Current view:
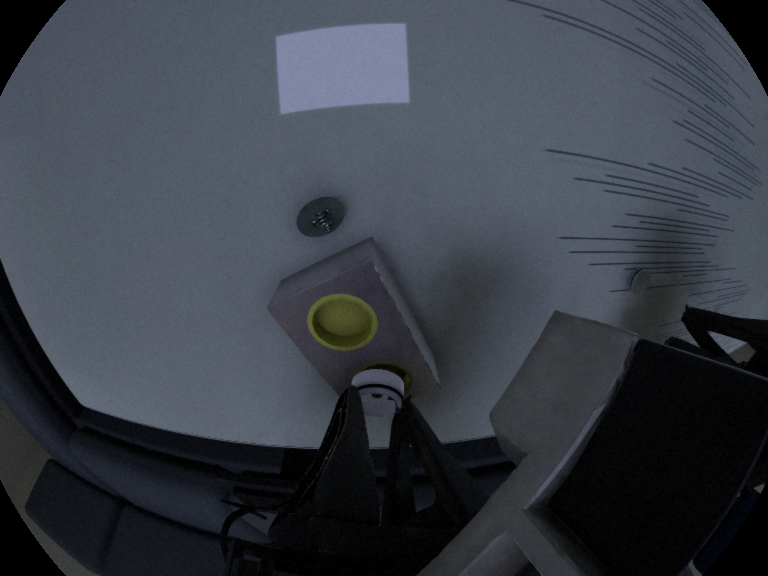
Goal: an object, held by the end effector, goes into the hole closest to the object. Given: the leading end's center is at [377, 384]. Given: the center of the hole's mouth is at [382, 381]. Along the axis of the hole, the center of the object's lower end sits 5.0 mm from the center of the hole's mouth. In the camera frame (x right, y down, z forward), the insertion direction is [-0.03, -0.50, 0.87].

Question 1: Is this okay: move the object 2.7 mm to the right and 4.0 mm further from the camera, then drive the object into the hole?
Not yet. Swing the object's rear end 4° to the right and 7° nearer to the camera, pivoting on its leading end. Then make that move, and guide it straight in.

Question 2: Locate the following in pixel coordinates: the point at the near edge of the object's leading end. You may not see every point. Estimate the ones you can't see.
[376, 368]

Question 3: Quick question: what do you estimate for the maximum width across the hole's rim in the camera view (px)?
51 px

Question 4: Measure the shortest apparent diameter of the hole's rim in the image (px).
34 px

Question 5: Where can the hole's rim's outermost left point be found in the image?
[356, 382]

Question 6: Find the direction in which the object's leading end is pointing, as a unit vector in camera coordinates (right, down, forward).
[0.04, -0.59, 0.80]

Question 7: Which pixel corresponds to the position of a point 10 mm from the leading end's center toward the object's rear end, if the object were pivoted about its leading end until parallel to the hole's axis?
[378, 398]

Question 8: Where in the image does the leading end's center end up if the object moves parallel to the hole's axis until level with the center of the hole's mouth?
[377, 377]
